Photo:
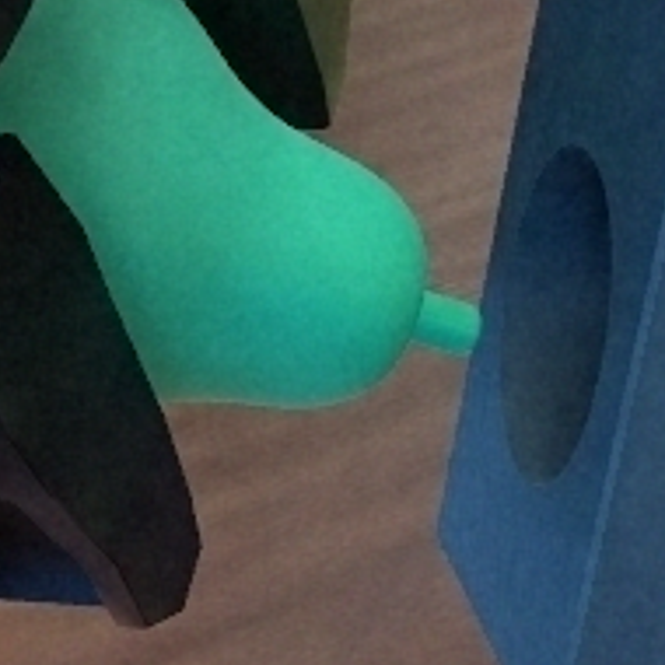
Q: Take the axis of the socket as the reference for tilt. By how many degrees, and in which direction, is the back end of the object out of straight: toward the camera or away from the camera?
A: 6°, toward the camera
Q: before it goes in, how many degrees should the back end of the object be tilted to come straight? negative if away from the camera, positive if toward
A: -6°
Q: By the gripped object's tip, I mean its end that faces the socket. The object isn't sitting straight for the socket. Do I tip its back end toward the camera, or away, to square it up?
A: Away
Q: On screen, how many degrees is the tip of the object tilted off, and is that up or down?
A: 10°, down
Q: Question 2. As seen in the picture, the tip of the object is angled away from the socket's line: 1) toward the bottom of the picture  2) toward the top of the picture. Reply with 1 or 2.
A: 1
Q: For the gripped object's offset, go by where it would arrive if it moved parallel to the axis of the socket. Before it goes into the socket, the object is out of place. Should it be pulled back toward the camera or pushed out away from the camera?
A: Pulled back
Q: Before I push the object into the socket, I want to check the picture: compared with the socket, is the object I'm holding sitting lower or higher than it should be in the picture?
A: lower
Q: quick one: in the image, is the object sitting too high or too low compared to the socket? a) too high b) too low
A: b
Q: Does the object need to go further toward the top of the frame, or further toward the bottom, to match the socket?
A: Further toward the top
